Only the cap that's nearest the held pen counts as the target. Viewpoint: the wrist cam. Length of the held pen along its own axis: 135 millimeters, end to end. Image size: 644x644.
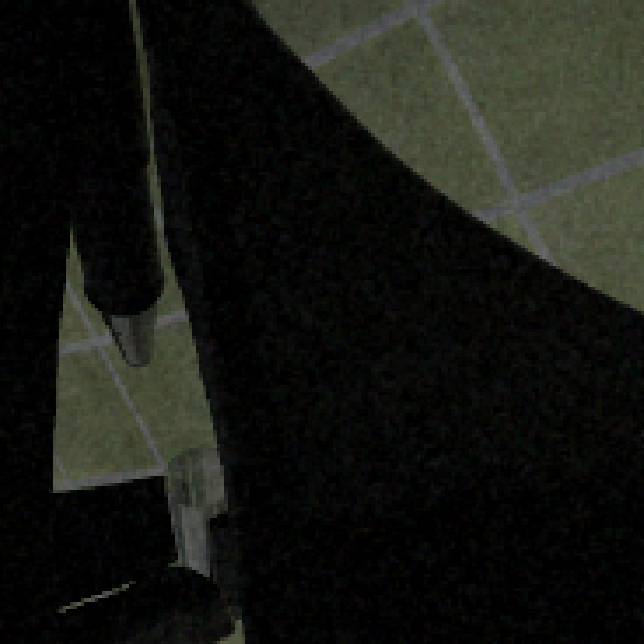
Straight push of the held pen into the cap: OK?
Not yet. Shift the held pen 5.4 mm right and 1.9 mm away from the camera. Then push it straight in.
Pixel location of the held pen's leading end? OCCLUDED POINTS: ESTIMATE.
[138, 357]
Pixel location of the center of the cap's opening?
[200, 477]
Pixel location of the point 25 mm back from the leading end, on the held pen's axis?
[114, 230]
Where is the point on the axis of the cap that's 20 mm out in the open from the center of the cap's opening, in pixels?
[192, 409]
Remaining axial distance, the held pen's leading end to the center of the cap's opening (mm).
37.6 mm
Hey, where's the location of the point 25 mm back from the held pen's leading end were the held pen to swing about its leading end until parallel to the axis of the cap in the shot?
[116, 228]
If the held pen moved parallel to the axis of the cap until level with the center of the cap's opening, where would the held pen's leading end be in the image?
[162, 494]
